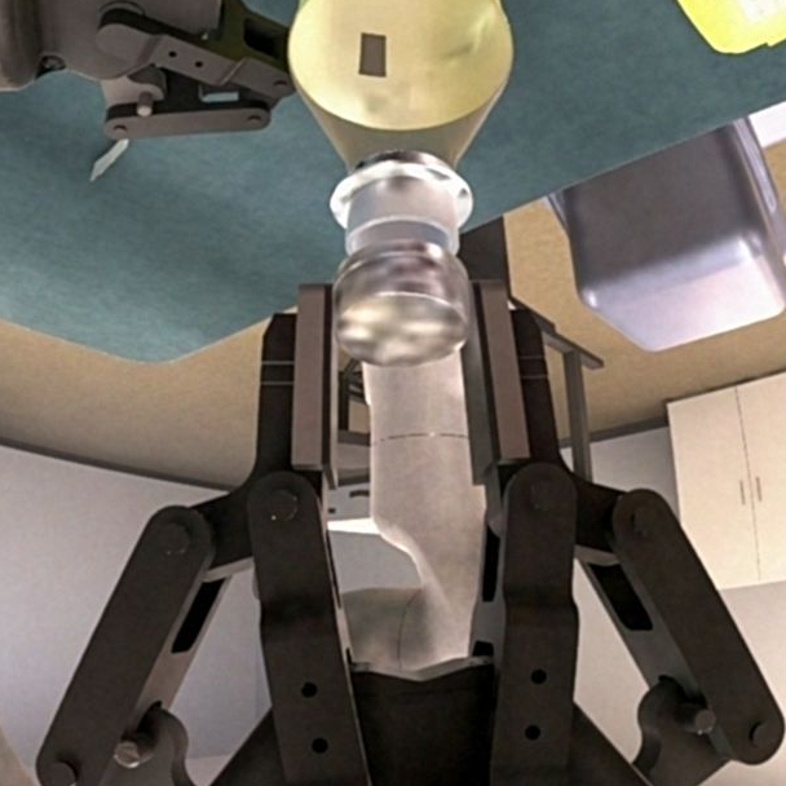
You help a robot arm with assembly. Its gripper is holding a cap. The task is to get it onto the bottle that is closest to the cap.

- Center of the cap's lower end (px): (400, 285)
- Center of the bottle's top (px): (402, 248)
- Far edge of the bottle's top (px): (402, 275)
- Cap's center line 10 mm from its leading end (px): (402, 324)
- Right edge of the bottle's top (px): (459, 248)
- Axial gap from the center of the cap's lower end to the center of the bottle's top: 10.3 mm
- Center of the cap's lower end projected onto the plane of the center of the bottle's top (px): (399, 242)
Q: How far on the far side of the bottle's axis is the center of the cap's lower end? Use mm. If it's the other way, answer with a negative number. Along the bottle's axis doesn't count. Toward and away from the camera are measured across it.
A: -2.5
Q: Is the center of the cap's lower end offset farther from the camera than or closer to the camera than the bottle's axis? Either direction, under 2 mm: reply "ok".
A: Closer
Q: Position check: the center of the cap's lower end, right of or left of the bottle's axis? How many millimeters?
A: 0.5 mm left
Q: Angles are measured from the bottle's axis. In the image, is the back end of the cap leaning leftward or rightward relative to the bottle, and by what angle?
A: Rightward, 2°
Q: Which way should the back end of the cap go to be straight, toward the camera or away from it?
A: Away from the camera, by 12°.
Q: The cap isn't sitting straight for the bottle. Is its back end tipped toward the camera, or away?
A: Toward
